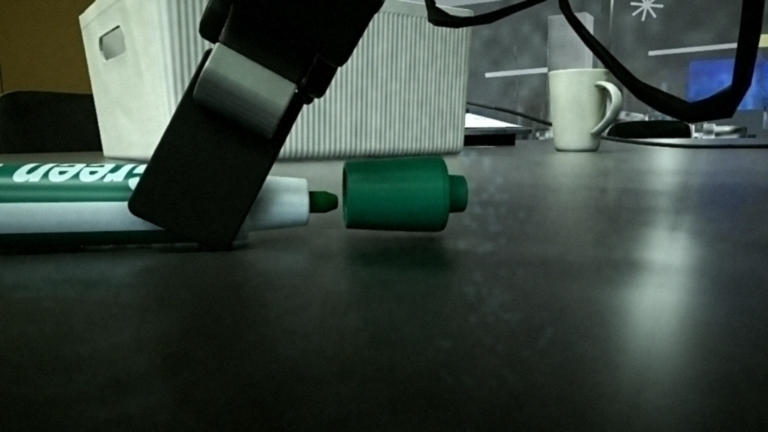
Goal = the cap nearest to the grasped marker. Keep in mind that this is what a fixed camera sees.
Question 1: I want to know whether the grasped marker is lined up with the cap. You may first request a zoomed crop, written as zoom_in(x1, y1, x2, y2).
zoom_in(220, 120, 360, 260)
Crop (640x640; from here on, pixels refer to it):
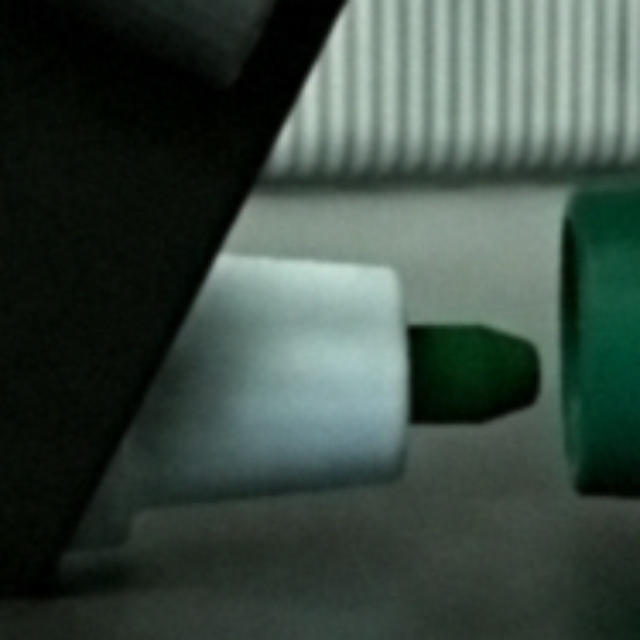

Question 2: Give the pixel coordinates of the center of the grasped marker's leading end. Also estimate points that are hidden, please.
(537, 373)

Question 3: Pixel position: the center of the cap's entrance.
(572, 341)

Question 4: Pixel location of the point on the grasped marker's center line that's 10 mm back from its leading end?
(343, 376)

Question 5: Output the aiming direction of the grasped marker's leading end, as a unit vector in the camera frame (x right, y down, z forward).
[0.98, -0.02, 0.19]

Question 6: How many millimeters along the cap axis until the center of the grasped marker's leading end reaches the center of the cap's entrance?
1.7 mm

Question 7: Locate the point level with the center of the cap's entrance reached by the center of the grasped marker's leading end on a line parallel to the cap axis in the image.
(570, 372)

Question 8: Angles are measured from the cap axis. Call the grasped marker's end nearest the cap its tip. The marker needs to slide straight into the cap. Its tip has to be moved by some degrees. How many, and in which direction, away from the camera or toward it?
4 degrees, toward the camera.

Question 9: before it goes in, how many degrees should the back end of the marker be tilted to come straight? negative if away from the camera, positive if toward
-4°

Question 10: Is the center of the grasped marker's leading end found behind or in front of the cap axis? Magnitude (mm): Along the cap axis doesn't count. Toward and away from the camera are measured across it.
Can't tell exactly from this view: somewhere between 0.0 mm and 12.0 mm behind. I'd look again from closer, or from another side.

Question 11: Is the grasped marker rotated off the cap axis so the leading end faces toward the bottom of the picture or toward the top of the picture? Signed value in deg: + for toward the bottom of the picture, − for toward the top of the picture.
1
